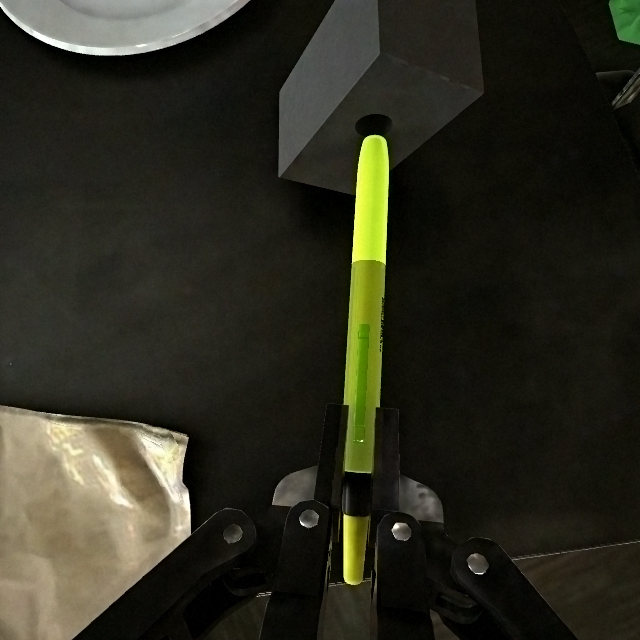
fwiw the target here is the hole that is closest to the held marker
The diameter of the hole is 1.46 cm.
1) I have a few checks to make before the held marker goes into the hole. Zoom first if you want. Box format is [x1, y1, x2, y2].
[300, 90, 460, 250]
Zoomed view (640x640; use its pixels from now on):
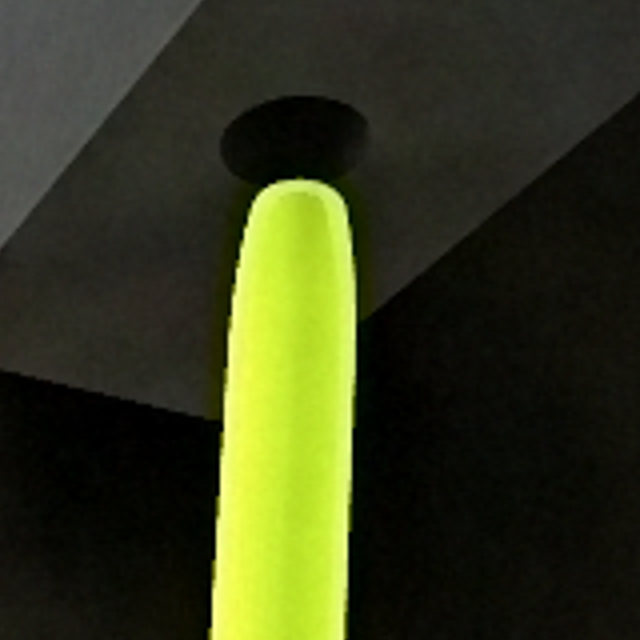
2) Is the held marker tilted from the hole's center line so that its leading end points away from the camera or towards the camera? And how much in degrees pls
0.7° towards
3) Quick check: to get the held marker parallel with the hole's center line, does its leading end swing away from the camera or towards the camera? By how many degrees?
0.7° away
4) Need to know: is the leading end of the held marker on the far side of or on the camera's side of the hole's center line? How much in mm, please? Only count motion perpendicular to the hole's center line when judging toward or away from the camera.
3.7 mm to the far side
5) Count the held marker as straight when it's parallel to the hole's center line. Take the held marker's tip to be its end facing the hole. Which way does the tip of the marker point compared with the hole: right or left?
Right
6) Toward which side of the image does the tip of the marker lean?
Right
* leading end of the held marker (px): (299, 200)
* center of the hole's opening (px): (295, 144)
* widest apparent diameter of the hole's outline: 154 px
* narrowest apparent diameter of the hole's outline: 92 px
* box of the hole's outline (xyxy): [219, 95, 371, 189]
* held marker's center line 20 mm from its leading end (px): (289, 389)
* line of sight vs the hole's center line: 55.4°
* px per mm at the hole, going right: 10.5
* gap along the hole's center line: 3.7 mm
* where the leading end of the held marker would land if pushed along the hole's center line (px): (297, 167)
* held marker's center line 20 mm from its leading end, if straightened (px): (306, 388)
